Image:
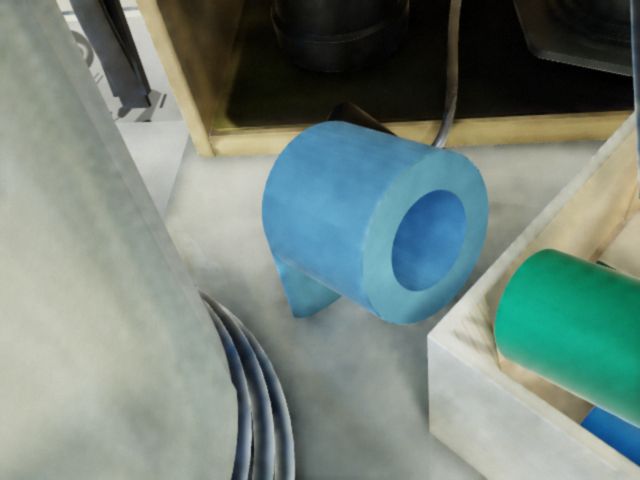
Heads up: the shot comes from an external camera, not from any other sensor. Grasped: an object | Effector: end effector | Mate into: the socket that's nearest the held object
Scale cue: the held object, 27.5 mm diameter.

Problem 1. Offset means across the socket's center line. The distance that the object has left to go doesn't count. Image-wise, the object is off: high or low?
Low

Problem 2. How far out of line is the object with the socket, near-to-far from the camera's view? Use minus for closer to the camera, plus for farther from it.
-5 mm

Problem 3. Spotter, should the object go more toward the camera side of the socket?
No

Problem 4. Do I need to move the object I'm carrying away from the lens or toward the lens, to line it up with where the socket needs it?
I need to move it away from the lens.
